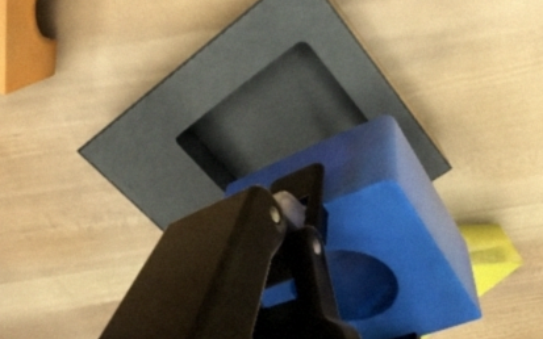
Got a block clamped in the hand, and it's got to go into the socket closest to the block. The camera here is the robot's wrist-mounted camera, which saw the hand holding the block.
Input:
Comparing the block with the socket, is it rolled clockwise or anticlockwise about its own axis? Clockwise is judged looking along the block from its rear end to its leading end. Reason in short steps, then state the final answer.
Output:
Across its leading end, its midline runs from [275, 243] to [432, 182]
Matched to the socket, that would run from [282, 250] to [426, 174]
So it's rolled about 8° clockwise
So: clockwise

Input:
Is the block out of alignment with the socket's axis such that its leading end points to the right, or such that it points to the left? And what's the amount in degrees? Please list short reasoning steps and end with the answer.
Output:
Leading end at [349, 214]
30 mm back along its center line: [345, 270]
If it were straight, that would be at [350, 258]
The difference has a component of 3.4 px to the left
At about 2.73 px/mm, that's 3.4 / 2.73 = 1.2 mm
Its rear end leans asin(1.2 / 30) = 2° that way, so its leading end points to the right
So: right, 2°

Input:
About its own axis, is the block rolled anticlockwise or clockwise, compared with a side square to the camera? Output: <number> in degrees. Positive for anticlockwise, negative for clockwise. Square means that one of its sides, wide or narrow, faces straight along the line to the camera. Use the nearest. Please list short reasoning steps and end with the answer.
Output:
Across its leading end, its midline runs from [275, 243] to [432, 182]
Square to the camera, that would run from [260, 208] to [438, 220]
So it's rolled about 32° anticlockwise
So: 32

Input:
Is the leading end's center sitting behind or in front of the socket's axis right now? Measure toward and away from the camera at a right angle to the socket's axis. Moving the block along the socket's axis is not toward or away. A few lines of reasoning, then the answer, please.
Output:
Leading end at [349, 214], socket at [290, 153]
Gap along the axis ≈ 35.0 mm
Pushed straight in, it lands at [347, 177]
Its miss has a component of 18.8 px away from the viewer
Scale that way ≈ 1.85 px/mm
Offset = 18.8 / 1.85 = 10.2 mm
So: behind

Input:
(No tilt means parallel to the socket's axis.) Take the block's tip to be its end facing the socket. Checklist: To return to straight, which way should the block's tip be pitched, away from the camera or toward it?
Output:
The tip should be pitched 12° away from the camera.

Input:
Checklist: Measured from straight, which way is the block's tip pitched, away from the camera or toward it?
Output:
The tip is pitched 12° toward the camera.

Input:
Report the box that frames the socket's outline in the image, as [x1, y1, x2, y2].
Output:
[172, 36, 405, 250]

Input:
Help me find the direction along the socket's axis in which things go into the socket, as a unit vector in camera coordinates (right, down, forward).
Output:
[-0.02, -0.38, 0.93]

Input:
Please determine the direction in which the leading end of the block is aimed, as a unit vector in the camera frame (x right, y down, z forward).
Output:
[0.05, -0.55, 0.83]

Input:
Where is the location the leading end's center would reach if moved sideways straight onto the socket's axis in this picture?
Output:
[282, 187]
